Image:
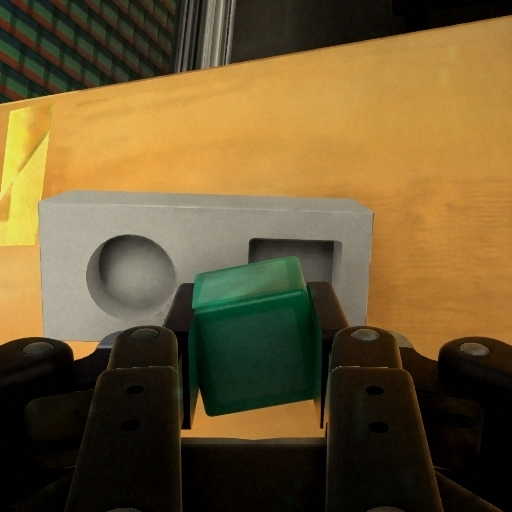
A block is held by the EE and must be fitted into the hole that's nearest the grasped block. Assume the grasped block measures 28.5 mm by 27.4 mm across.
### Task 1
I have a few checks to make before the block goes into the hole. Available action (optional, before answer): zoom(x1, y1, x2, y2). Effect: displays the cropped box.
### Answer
zoom(110, 90, 410, 390)
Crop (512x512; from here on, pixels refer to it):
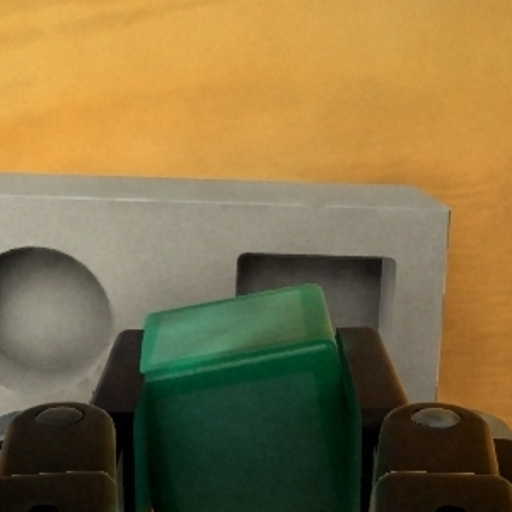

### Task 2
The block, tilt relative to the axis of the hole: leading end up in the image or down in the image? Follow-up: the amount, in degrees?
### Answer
up, 4°

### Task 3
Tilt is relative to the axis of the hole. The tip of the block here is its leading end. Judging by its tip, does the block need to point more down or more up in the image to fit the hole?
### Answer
down

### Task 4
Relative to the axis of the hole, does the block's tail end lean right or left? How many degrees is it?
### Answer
left, 1°

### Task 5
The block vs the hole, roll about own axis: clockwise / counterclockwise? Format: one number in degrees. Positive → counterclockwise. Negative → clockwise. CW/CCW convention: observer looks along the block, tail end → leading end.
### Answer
13

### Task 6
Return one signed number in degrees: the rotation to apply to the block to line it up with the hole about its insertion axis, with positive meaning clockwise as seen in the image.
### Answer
13

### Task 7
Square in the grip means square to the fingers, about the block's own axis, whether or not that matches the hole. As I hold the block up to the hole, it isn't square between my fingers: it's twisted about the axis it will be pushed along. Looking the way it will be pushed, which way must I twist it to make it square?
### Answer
Clockwise

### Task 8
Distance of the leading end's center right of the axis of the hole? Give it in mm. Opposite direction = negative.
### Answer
-13.2

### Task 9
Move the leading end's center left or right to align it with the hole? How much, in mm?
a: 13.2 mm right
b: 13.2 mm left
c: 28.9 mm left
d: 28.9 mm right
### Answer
a
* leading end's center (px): (247, 376)
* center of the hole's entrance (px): (313, 329)
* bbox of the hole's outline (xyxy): [232, 252, 397, 404]
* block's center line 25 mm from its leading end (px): (247, 441)
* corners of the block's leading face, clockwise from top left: (142, 312), (320, 279), (349, 438), (177, 468)
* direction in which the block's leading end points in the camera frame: [0.00, -0.27, 0.96]
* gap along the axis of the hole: 30.4 mm
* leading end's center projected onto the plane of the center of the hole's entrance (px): (244, 329)
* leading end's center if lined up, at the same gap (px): (329, 376)
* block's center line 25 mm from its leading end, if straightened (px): (250, 430)
